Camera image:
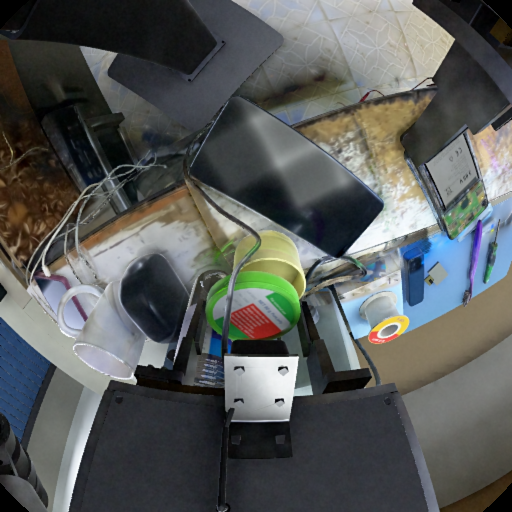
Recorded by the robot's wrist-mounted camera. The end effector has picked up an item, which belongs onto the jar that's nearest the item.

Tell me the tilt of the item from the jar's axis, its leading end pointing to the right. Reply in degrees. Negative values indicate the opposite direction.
-1
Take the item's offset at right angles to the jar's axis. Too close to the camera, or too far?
Too close.
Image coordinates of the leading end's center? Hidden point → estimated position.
(252, 305)
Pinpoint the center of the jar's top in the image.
(268, 288)
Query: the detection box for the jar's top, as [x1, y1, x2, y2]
[230, 258, 305, 312]
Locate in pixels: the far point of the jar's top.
(268, 312)
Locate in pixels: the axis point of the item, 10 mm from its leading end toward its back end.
(252, 315)
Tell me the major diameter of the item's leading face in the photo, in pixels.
92
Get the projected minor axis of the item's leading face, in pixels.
61
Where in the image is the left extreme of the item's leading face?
(207, 306)
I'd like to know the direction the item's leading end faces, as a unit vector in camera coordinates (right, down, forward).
[-0.01, -0.60, 0.80]
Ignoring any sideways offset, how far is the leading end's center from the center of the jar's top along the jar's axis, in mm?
22.9 mm
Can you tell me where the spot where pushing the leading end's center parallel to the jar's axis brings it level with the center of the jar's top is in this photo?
(253, 285)
